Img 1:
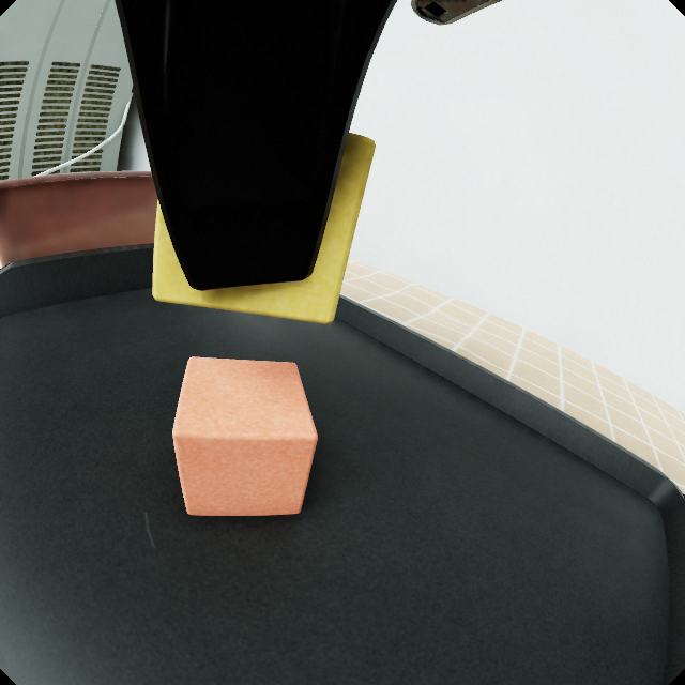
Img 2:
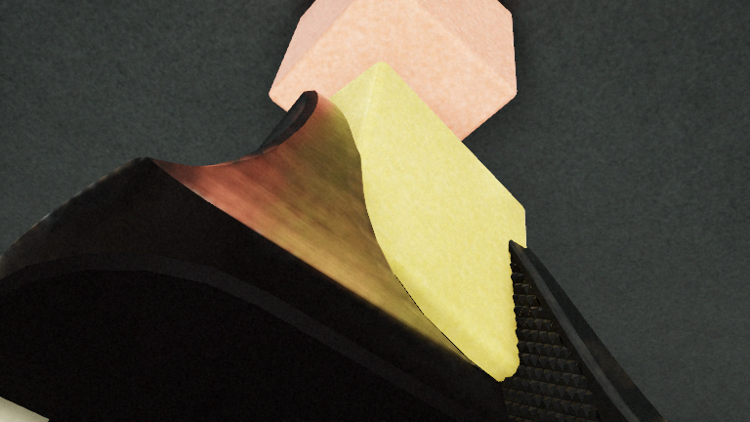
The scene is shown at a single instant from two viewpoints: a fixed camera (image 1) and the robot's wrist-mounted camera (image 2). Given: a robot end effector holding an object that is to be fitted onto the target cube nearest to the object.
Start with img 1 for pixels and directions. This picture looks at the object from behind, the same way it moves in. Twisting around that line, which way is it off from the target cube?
Clockwise.

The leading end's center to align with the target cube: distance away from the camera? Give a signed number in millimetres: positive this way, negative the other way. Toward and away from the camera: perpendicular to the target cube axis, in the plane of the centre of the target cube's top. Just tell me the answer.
0

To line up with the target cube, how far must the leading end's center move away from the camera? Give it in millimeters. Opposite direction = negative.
0

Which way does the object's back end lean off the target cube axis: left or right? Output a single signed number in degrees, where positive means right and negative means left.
1

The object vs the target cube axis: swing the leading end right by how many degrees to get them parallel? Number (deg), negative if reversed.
1
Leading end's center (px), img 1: (250, 285)
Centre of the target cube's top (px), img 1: (244, 390)
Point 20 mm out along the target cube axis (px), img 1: (249, 322)
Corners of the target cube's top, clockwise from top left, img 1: (188, 354), (297, 360), (319, 436), (170, 433)
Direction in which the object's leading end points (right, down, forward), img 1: [-0.22, 0.88, 0.42]
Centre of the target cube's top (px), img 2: (389, 97)
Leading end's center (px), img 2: (375, 189)
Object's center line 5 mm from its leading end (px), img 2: (371, 209)
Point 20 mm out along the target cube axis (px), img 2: (377, 157)
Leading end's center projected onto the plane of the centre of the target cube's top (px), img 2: (392, 96)
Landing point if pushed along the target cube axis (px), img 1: (241, 390)

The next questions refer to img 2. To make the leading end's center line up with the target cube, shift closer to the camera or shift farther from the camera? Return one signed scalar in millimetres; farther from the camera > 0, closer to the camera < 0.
0
